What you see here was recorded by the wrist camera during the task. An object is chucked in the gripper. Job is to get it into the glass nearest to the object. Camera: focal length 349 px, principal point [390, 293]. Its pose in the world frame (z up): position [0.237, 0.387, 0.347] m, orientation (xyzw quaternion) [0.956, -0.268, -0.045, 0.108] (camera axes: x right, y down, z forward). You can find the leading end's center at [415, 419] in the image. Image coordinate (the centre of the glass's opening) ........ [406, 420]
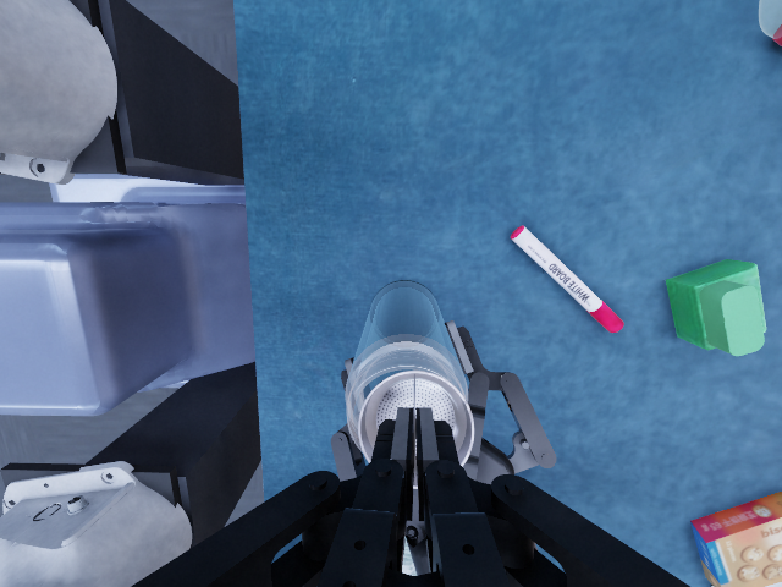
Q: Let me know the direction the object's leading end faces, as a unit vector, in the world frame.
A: [-0.12, -0.25, -0.96]
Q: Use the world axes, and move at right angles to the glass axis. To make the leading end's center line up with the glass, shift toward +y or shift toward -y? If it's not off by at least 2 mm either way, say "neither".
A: -y
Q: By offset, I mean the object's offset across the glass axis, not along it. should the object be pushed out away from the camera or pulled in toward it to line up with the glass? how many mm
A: pushed out away from the camera, 6.5 mm
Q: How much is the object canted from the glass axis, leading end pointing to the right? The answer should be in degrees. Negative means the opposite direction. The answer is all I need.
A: 1.0
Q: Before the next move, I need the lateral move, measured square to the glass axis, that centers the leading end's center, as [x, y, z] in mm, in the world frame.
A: [-6.8, -3.7, 0.0]
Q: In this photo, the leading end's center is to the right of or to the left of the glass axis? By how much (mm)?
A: Right, 4.2 mm
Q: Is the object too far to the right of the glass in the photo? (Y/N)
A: Y
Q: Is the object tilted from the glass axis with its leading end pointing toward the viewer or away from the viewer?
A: Away
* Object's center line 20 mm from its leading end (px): [415, 433]
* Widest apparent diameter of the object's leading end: 90 px
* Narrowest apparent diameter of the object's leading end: 87 px
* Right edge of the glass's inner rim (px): [461, 418]
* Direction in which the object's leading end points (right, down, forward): [0.06, 0.05, 1.00]
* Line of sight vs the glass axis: 33.3°
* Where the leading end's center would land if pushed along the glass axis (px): [414, 408]
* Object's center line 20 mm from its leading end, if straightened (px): [417, 446]
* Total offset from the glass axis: 7.7 mm
